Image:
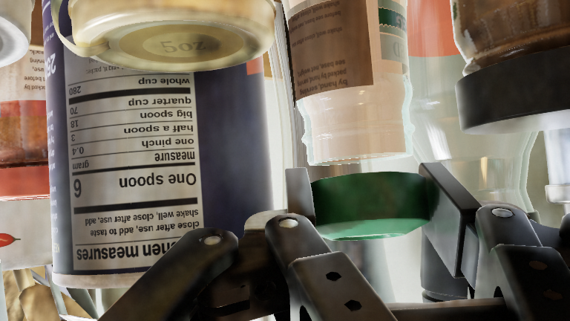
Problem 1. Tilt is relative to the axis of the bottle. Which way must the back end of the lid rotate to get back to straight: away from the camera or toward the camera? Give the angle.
Away from the camera, 10°

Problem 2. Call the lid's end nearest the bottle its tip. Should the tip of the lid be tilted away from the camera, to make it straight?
No

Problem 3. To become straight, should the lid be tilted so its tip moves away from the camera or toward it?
It should be tilted so its tip moves toward the camera.
